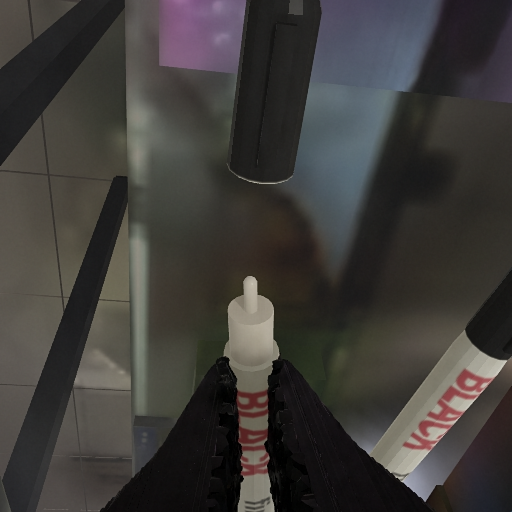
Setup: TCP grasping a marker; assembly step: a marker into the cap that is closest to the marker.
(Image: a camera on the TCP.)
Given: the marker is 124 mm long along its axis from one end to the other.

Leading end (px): (250, 277)
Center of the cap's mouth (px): (260, 168)
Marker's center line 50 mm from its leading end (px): (253, 461)
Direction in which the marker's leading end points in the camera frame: [-0.01, -0.80, -0.60]
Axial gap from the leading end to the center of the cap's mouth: 13.8 mm
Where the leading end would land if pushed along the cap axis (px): (262, 200)

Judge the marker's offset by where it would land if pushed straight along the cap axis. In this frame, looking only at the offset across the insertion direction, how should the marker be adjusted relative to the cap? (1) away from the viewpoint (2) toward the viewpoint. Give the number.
1

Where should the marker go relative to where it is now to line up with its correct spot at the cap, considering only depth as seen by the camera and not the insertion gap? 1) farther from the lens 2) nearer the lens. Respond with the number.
1

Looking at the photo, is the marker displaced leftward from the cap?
No

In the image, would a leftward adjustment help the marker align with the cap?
Yes

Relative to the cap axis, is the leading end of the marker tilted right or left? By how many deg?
Left, 8°

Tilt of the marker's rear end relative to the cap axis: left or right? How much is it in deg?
Right, 8°
